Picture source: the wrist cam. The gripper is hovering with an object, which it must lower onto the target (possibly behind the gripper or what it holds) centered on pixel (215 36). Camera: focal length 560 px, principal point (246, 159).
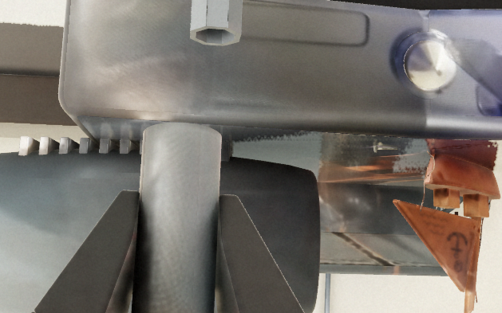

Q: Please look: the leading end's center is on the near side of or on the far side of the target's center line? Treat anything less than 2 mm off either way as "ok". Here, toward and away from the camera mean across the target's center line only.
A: near side
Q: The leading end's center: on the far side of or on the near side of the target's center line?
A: near side
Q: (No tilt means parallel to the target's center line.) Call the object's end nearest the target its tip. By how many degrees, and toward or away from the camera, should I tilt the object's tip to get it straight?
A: 8 degrees, toward the camera.
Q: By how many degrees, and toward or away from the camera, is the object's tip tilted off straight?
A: 8 degrees, away from the camera.
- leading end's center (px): (182, 136)
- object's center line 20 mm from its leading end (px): (177, 226)
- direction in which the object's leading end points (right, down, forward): [0.02, -0.96, 0.29]
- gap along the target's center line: 26 mm
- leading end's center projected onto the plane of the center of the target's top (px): (188, 22)
